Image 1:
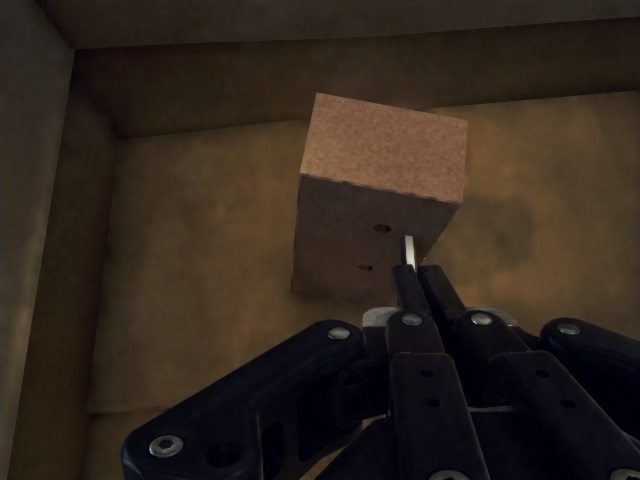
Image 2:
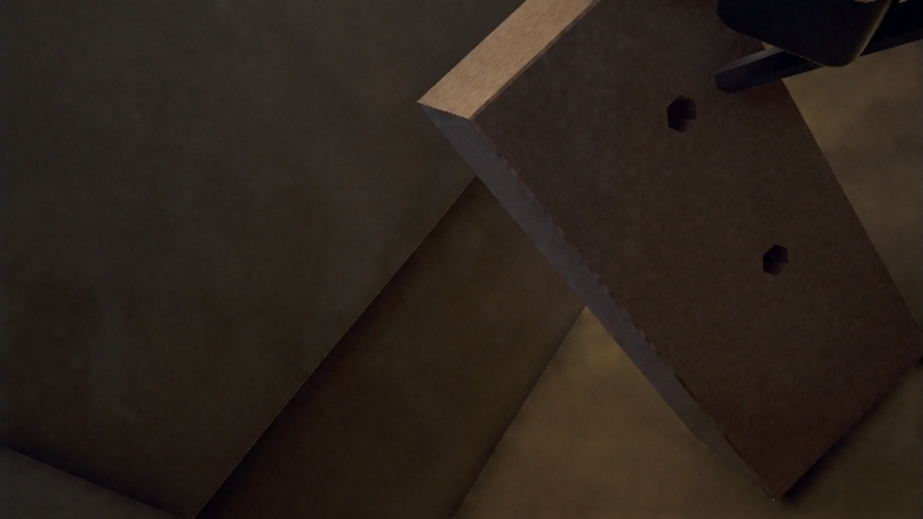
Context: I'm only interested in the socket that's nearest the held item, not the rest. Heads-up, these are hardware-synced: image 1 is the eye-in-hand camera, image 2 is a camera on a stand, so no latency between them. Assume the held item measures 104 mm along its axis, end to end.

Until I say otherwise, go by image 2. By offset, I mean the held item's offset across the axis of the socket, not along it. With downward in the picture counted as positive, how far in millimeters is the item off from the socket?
-7.2 mm
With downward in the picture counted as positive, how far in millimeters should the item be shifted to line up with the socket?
+7.2 mm
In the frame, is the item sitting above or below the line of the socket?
Above
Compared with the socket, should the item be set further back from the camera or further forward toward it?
Further forward
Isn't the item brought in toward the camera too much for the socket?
No
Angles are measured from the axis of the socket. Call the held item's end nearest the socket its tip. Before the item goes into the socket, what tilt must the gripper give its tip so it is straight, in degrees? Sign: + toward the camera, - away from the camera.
+6°
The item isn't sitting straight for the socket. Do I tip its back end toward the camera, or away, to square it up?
Away
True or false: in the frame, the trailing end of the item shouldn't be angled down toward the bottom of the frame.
False
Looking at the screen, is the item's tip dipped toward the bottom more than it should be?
Yes
